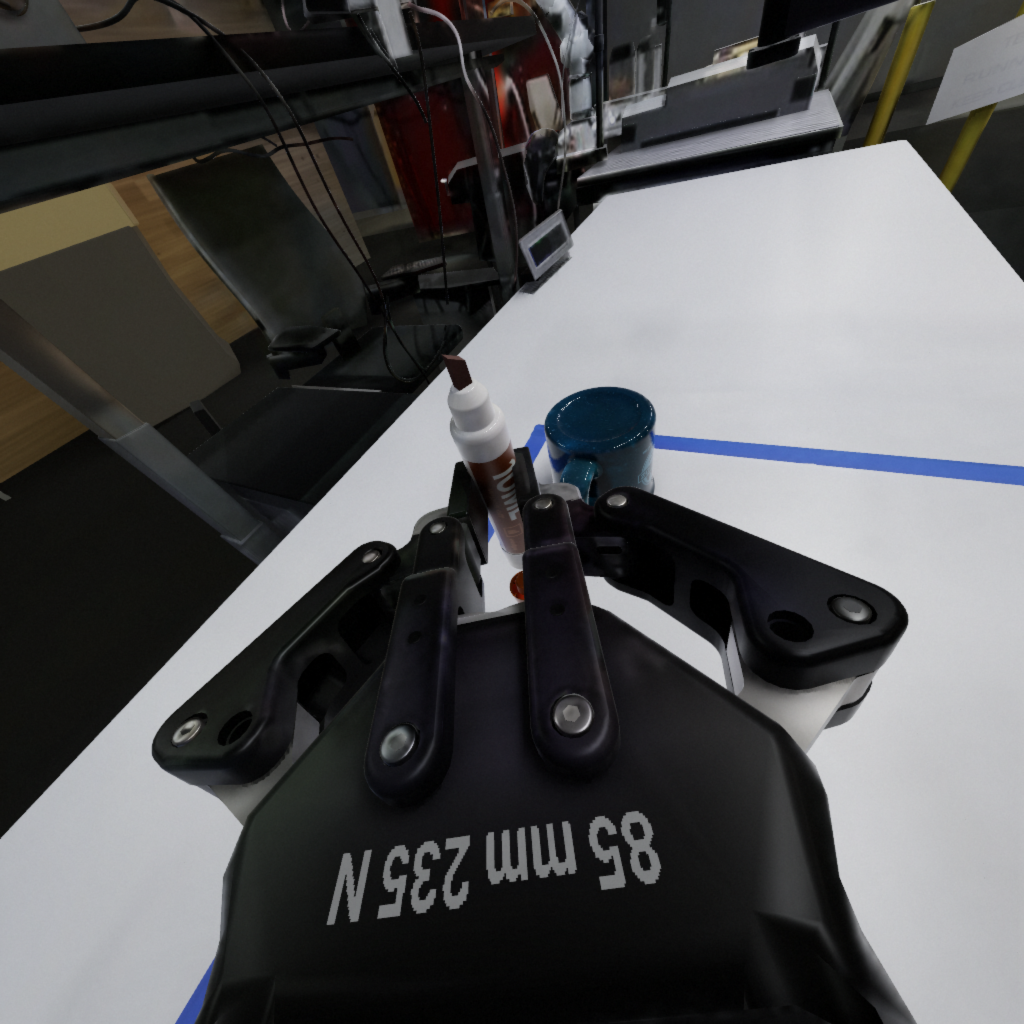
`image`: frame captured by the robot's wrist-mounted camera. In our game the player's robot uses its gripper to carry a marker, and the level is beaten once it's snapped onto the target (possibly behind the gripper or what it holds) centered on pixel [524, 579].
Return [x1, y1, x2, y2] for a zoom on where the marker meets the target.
[460, 460, 600, 600]
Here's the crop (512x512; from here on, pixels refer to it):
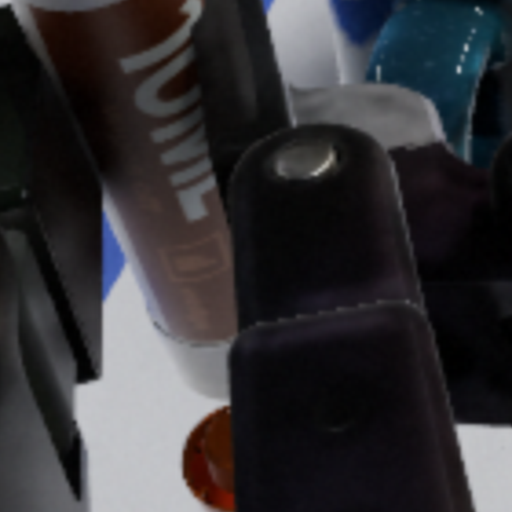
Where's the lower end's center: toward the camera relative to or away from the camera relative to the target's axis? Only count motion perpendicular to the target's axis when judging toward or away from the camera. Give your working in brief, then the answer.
Lower end at (232, 342), target at (235, 435)
Gap along the axis ≈ 18.7 mm
Pushed straight on, it lands at (257, 414)
Its miss has a component of 12.1 px away from the camera
Scale that way ≈ 5.74 px/mm
Offset = 12.1 / 5.74 = 2.1 mm
=> Away
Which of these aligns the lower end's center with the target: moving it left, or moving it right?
Left
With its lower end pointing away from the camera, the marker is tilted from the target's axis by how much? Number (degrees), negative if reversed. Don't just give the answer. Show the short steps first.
If it were straight, the marker would be seen about 37° from end-on
It's seen about 28° from end-on
Its back end leans 37 - 28 = 9° toward the camera, so its lower end points away from the camera
=> +9
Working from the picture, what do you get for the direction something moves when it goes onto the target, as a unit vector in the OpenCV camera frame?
[0.22, 0.65, 0.73]
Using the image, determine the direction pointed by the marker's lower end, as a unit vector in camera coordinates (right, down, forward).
[0.19, 0.54, 0.82]
